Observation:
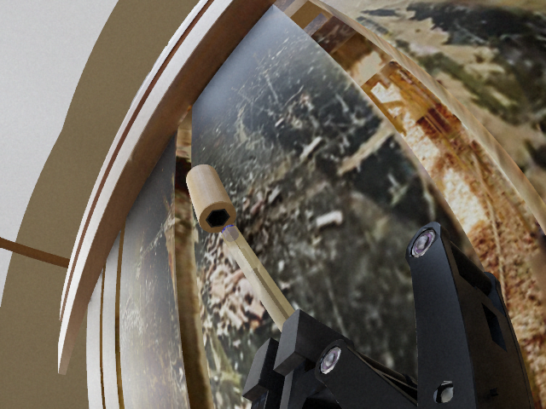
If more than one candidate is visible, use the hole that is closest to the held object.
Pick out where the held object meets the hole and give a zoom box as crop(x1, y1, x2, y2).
crop(150, 150, 290, 290)
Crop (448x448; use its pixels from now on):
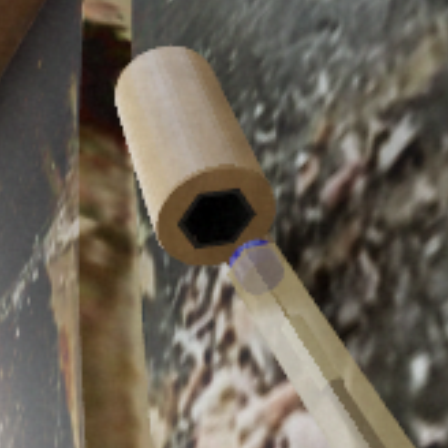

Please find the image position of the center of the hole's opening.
(216, 219)

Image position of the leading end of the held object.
(250, 256)

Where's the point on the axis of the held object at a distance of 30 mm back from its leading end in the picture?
(370, 443)

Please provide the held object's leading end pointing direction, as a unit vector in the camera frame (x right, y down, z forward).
[-0.50, -0.57, 0.66]

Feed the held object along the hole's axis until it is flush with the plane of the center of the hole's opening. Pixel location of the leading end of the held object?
(217, 181)

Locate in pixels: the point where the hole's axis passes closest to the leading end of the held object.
(248, 294)

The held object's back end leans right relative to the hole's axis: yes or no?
Yes

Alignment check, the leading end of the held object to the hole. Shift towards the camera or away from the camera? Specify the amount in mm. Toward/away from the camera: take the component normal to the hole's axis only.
Away, 6 mm

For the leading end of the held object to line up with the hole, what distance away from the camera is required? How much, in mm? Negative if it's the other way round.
6

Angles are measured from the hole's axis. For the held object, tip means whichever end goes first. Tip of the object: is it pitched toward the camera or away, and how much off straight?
Toward, 3°

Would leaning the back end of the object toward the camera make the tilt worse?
No
